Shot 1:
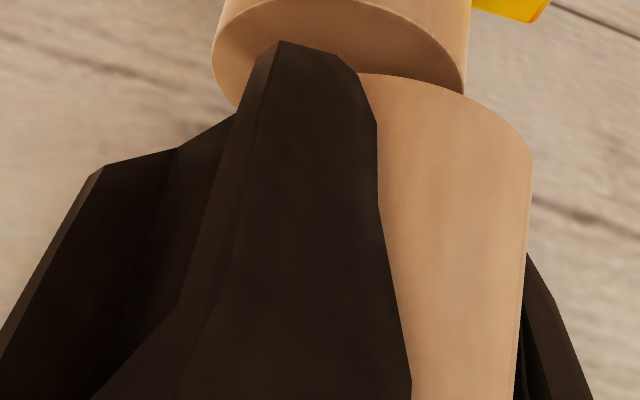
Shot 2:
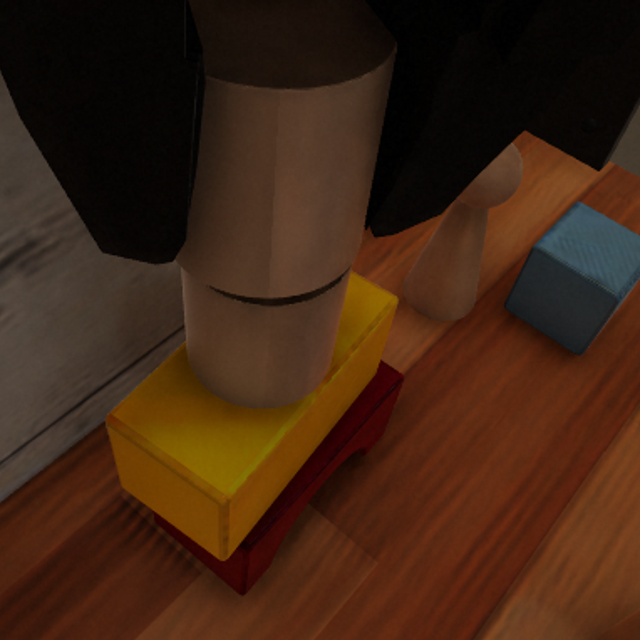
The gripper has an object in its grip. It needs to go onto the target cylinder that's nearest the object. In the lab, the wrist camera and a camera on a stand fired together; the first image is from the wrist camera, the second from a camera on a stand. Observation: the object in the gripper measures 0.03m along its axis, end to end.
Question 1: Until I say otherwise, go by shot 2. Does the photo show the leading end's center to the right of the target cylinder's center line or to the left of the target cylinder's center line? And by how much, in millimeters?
Left, 0.9 mm

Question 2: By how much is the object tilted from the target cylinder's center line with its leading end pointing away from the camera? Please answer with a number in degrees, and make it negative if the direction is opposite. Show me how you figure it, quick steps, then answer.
If it were straight, the object would be seen about 47° from end-on
It's seen about 50° from end-on
Its tail end leans 50 - 47 = 3° further from the camera, so its leading end points nearer to the camera
Answer: -3

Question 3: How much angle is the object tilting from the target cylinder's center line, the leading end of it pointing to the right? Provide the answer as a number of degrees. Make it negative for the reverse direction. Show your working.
Leading end at [263, 228]
30 mm back along its center line: [272, 22]
If it were straight, that would be at [278, 30]
The difference has a component of 6.6 px to the left
At about 8.9 px/mm, that's 6.6 / 8.9 = 0.7 mm
Its tail end leans asin(0.7 / 30) = 1° that way, so its leading end points to the right
Answer: 1

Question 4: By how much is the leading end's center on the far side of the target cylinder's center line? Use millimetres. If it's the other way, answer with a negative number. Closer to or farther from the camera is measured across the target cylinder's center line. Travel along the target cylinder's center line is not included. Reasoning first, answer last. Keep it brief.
Shot 2: leading end at [263, 228], target cylinder at [268, 238]
Shot 1: leading end at [388, 156], target cylinder at [334, 89]
Let g be the gap along the axis, d the offset away from shot 2's camera, and s the offset to the right in shot 2
s ≈ -0.9 mm
In shot 2 it looks 1.3 mm out along the axis: 0.72 g + 0.69 d = 1.3
In shot 1 it looks 6.9 mm across the axis (right is positive): -0.89 d - 0.46 s = 6.9
Solving: g = 8.8 mm, d = -7.3 mm
Answer: -7.3

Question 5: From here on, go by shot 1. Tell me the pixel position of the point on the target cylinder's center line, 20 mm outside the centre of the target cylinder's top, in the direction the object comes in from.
[301, 250]

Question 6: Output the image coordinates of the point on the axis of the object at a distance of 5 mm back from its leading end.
[380, 199]

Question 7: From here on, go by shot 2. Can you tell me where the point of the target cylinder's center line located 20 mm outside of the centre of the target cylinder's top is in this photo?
[276, 134]

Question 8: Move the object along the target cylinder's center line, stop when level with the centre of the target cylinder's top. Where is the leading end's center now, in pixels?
[260, 270]

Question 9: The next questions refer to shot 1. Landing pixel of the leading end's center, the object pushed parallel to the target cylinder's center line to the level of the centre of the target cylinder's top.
[399, 88]
